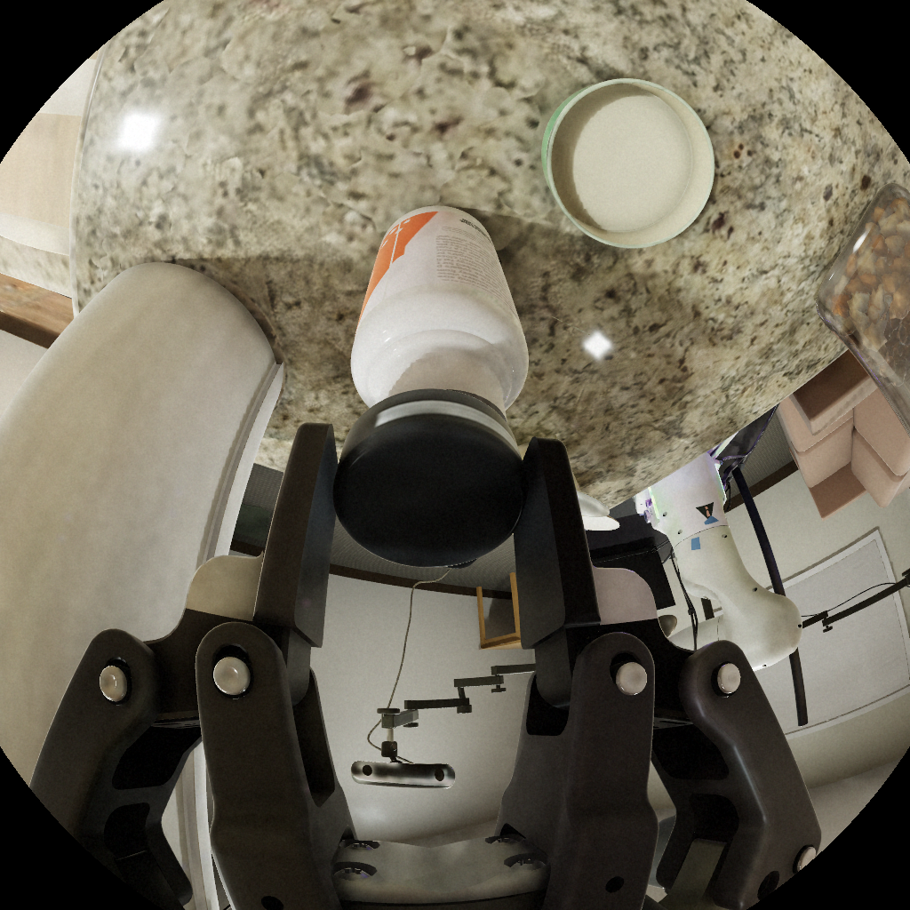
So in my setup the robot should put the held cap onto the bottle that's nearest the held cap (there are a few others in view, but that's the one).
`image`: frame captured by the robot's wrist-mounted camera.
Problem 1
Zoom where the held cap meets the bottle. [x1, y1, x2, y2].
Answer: [320, 390, 570, 640]
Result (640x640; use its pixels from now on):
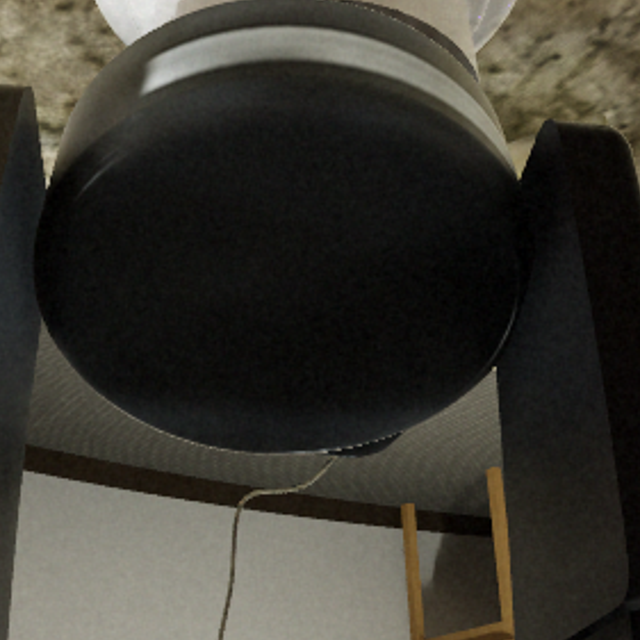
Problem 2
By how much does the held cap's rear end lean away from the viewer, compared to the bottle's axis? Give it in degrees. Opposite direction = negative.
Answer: -18
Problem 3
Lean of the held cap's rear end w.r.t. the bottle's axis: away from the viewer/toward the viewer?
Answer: Toward
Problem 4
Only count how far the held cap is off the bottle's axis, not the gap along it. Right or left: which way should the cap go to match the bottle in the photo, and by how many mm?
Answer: Right, 3.0 mm
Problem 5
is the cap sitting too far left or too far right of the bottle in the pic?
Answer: too far left
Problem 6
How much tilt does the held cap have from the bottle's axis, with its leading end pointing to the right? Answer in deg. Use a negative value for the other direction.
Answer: -1
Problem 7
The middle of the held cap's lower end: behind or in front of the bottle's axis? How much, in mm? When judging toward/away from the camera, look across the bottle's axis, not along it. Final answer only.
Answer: 0.6 mm behind
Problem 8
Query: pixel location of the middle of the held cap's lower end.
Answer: (282, 198)
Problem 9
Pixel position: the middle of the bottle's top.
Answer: (313, 119)
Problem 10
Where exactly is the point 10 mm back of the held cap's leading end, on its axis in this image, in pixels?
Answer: (285, 275)
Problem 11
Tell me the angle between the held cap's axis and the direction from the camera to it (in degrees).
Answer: 38
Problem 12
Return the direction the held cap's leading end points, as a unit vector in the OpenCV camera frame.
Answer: [-0.07, -0.59, 0.80]
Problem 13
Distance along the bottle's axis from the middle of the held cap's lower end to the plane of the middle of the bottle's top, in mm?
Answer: 8.3 mm
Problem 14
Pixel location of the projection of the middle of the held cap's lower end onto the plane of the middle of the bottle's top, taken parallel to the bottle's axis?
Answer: (282, 124)
